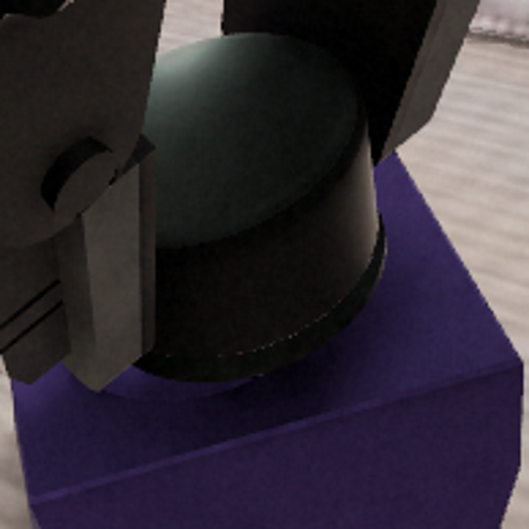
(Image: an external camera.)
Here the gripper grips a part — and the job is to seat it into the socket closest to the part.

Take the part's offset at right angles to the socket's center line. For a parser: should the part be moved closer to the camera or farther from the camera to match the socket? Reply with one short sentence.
It should be moved farther from the camera.
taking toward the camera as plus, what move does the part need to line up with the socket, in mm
-6 mm
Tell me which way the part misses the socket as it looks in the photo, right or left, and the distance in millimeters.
Right, 5 millimeters
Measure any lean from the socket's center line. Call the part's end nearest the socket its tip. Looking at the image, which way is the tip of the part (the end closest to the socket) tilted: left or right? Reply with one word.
right
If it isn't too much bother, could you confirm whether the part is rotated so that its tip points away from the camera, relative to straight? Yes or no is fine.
Yes
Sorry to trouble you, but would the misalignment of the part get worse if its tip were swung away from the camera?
Yes
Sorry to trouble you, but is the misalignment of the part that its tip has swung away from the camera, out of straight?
Yes
